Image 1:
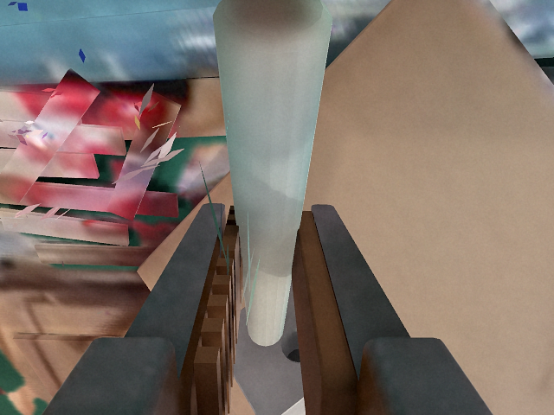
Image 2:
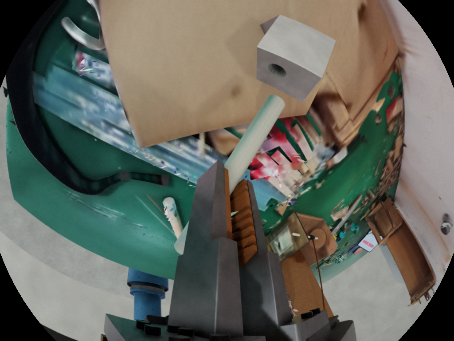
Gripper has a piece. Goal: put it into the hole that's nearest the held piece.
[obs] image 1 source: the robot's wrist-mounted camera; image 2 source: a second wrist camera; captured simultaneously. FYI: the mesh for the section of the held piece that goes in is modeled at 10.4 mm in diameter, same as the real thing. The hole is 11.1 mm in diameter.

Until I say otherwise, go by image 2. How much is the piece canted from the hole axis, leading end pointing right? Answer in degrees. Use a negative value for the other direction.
3.5
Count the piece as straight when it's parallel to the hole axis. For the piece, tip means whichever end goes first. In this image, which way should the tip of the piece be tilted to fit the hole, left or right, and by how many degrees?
Left, 3.5 degrees
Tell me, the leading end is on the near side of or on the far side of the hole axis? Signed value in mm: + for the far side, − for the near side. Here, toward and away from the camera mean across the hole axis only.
4.4
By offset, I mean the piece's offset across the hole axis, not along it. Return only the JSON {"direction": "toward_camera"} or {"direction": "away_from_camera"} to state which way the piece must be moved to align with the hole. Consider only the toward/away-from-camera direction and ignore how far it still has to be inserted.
{"direction": "toward_camera"}
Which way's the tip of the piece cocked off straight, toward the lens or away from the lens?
Away
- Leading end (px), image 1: (265, 328)
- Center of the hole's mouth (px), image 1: (298, 344)
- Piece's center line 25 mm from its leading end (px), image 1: (266, 299)
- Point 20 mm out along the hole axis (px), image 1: (295, 321)
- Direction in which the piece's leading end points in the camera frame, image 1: [-0.03, 0.55, 0.84]
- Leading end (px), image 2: (277, 100)
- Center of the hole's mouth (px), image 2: (277, 70)
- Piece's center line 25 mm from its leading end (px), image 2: (255, 135)
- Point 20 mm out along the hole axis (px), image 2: (261, 97)
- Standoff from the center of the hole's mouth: 15.0 mm
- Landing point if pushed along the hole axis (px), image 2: (287, 80)
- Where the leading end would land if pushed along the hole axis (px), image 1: (270, 345)
